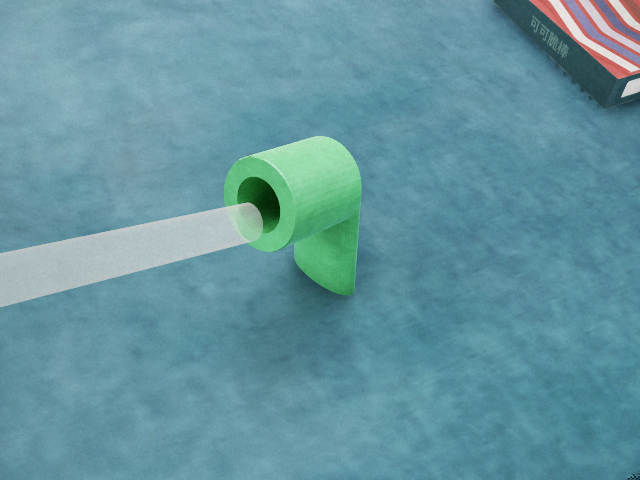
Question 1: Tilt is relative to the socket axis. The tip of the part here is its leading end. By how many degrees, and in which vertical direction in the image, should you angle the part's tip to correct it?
6° up
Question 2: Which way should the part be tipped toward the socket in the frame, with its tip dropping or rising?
rising
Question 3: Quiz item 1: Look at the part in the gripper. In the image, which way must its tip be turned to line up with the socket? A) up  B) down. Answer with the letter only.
A
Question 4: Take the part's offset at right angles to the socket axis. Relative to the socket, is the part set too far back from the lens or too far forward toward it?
Too far back from the lens, 2.6 mm.
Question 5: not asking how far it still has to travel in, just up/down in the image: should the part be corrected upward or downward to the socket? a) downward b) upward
b
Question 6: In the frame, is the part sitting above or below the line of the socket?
Below
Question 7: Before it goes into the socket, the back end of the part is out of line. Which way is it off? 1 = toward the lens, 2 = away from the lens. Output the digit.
2
